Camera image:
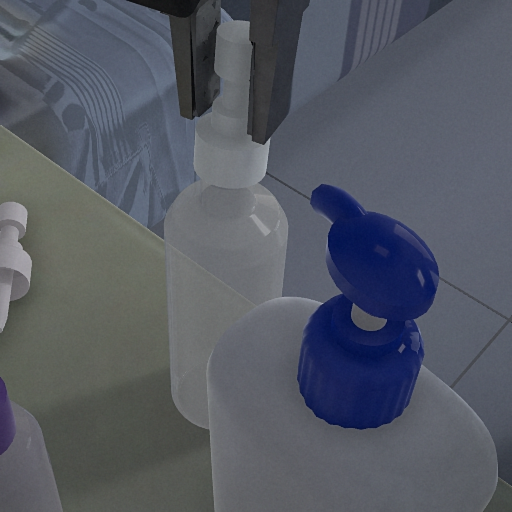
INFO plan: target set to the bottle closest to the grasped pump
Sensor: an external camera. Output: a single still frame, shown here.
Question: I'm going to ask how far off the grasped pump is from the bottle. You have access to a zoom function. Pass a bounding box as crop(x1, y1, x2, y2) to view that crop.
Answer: crop(90, 0, 370, 280)
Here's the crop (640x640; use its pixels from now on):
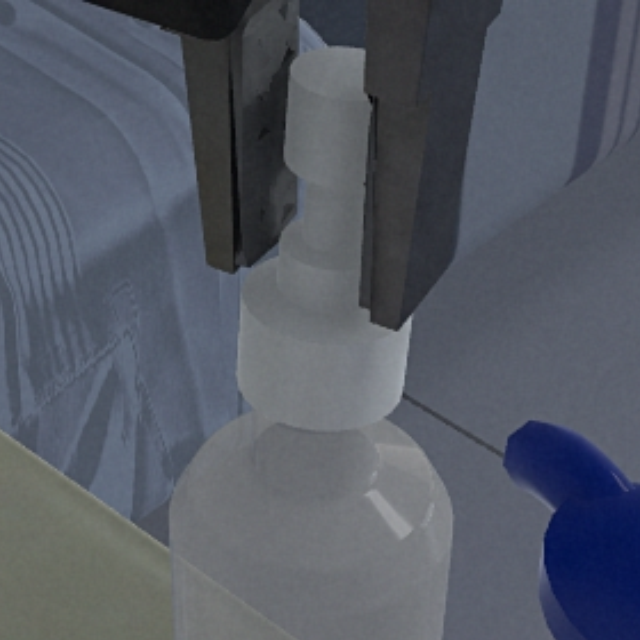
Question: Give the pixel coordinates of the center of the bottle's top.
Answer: (313, 456)
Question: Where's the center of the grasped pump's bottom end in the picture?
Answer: (319, 383)
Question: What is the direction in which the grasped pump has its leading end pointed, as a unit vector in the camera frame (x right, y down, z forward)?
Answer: [-0.12, 0.77, 0.63]
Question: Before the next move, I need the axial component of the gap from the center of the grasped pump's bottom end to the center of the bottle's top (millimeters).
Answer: 14.7 mm
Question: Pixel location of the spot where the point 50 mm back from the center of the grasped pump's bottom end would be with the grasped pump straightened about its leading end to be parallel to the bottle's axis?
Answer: (328, 95)
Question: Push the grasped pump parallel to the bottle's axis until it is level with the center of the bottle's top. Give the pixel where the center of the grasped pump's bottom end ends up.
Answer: (317, 455)
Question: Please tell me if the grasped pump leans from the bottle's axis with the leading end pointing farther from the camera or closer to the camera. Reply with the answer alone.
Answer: Closer
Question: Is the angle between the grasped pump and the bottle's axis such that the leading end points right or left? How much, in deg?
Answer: Left, 4.2 degrees
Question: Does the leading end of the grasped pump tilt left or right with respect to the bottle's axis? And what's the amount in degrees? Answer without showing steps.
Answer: Left, 4.2 degrees
